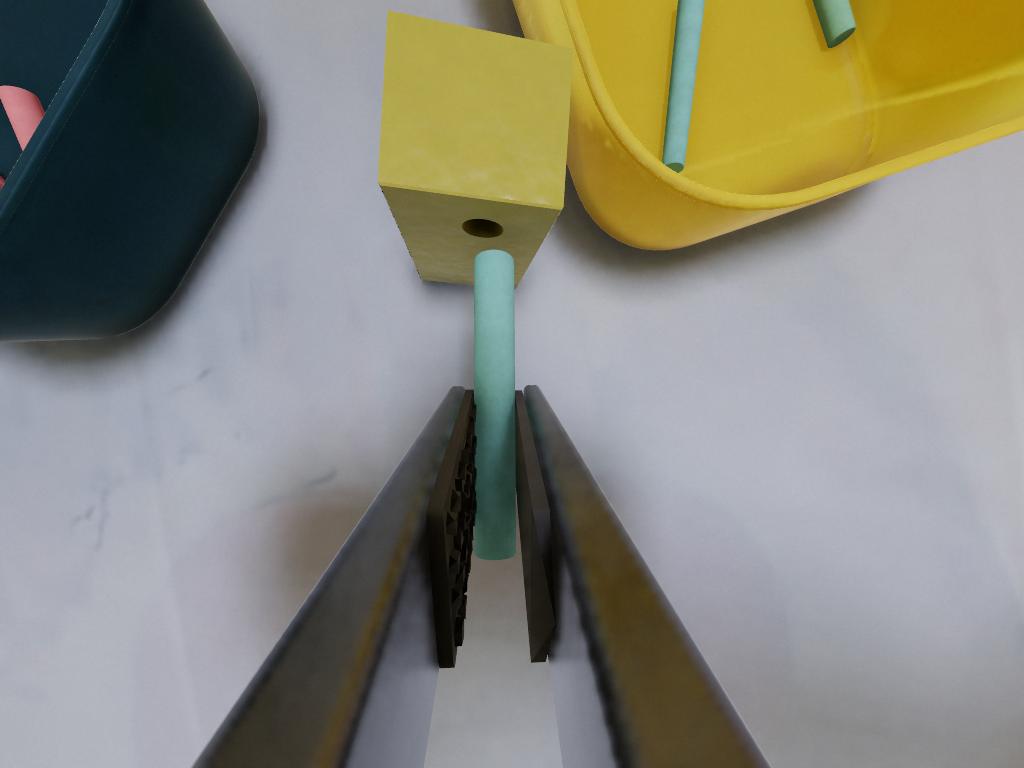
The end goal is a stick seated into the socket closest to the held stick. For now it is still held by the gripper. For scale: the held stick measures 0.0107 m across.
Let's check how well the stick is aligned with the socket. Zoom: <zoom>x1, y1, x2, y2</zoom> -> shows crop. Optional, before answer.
<zoom>370, 170, 630, 430</zoom>
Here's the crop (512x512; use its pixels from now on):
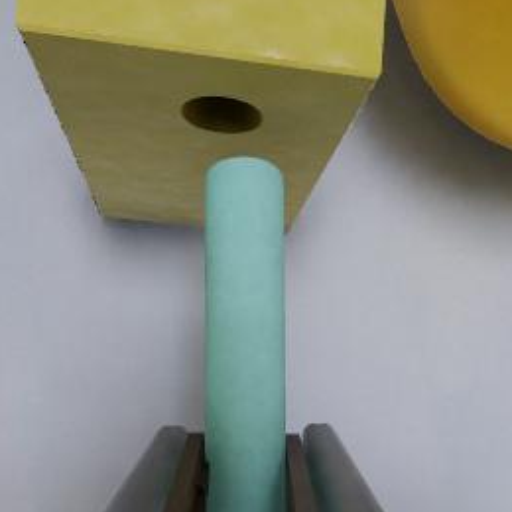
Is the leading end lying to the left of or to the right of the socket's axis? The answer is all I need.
Right
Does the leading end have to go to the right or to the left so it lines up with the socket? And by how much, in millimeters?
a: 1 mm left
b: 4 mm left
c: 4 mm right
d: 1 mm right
b
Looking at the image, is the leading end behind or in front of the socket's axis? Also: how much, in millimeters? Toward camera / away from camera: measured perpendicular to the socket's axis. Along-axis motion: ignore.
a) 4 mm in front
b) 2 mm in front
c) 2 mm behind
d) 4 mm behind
b
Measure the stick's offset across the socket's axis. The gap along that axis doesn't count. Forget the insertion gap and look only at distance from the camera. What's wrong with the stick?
Too close to the camera.
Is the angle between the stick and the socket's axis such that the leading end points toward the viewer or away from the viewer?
Away
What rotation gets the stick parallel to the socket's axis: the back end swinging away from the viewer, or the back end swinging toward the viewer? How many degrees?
Away, 13 degrees
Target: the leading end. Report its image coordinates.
(244, 178)
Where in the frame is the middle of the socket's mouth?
(222, 115)
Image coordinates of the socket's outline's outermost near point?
(222, 96)
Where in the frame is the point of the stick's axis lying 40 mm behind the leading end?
(245, 469)
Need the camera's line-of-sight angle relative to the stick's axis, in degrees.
58 degrees
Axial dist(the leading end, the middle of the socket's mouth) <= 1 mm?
No
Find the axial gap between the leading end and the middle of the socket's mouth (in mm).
9 mm
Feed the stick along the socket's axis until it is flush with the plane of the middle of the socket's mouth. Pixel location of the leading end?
(248, 112)
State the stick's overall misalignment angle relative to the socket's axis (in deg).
14 degrees
